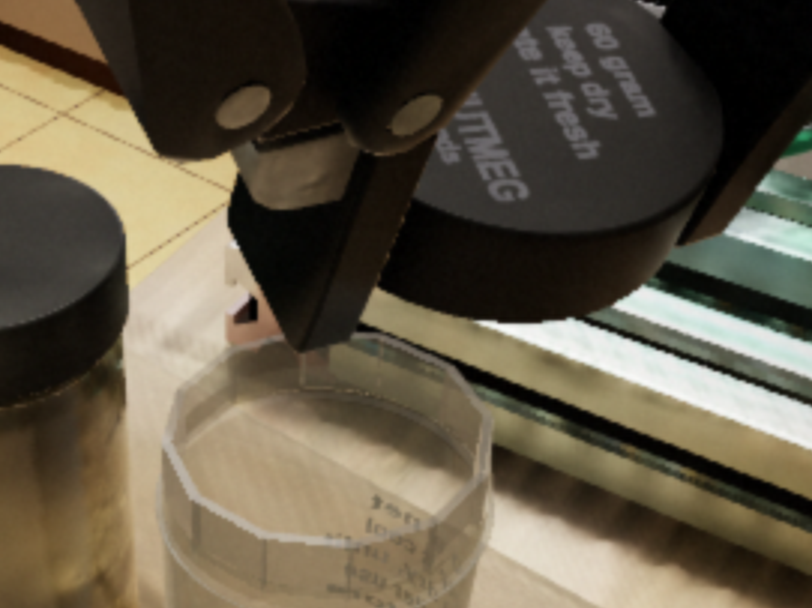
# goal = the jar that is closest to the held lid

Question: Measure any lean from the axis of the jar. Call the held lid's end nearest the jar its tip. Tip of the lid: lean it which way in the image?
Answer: Right

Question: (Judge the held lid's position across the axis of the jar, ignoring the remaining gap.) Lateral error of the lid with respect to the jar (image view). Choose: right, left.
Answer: Right

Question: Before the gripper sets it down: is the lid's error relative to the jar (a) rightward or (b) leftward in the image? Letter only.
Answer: a

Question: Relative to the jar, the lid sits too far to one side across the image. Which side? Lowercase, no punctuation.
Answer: right

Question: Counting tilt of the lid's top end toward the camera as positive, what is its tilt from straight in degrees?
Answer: 8.7°

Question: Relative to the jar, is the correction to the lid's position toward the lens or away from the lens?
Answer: Toward the lens

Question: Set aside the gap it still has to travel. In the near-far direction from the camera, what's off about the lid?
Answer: It's too far from the camera.
